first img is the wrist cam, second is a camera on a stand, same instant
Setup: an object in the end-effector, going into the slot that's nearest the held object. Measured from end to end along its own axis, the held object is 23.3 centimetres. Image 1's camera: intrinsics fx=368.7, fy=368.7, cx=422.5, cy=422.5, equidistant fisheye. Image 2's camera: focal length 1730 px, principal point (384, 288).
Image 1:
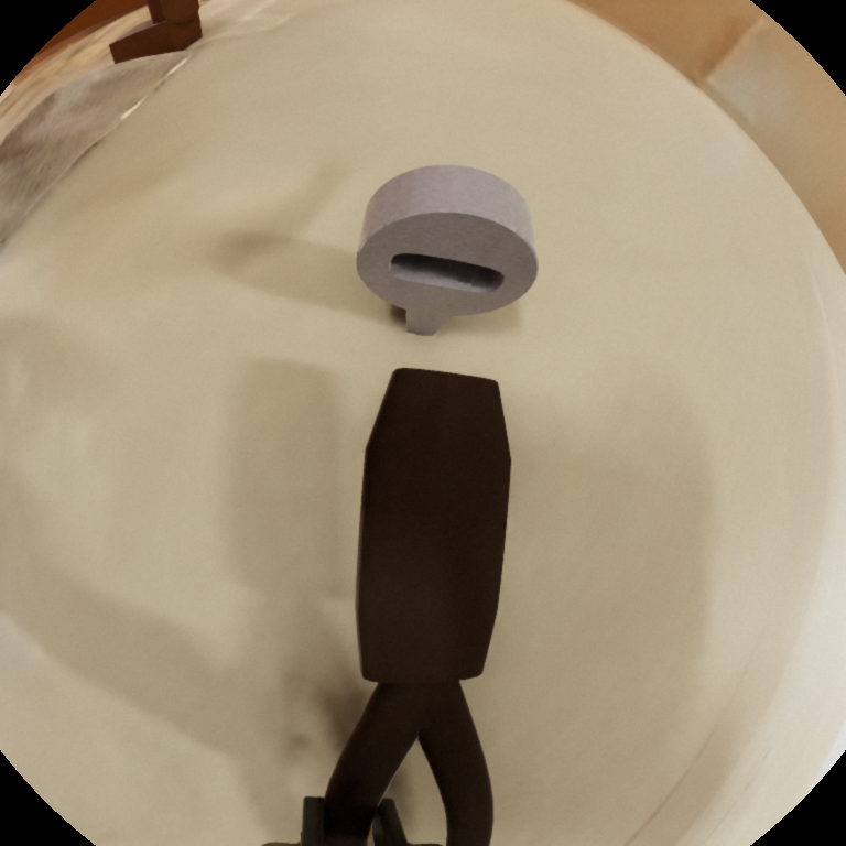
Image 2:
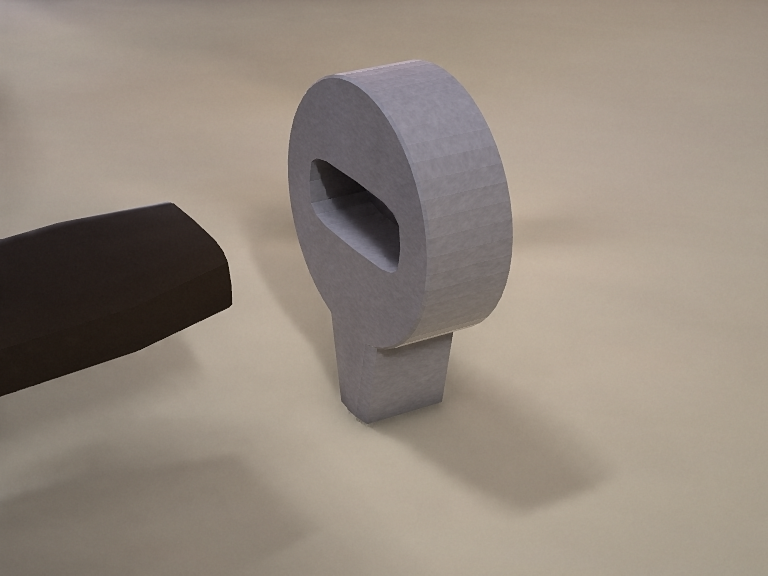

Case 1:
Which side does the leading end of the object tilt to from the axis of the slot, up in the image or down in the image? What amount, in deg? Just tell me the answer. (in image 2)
up, 4.7°
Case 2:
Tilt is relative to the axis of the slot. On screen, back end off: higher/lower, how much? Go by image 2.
Lower, 4.7°
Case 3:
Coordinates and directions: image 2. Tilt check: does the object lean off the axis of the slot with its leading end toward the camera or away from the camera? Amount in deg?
toward, 1.1°
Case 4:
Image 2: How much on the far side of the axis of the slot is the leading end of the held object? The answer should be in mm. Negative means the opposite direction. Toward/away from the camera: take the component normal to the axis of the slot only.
+0.1
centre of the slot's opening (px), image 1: (447, 273)
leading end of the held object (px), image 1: (444, 377)
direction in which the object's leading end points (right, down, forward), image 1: [0.05, -0.99, 0.13]
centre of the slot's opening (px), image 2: (353, 214)
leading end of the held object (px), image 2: (199, 252)
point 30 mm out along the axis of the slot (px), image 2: (213, 246)
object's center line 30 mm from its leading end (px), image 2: (48, 302)
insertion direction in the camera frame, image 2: [0.86, -0.22, 0.47]
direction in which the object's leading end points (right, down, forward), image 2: [0.84, -0.30, 0.45]
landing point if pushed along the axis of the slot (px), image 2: (353, 217)
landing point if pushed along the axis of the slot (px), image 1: (447, 275)
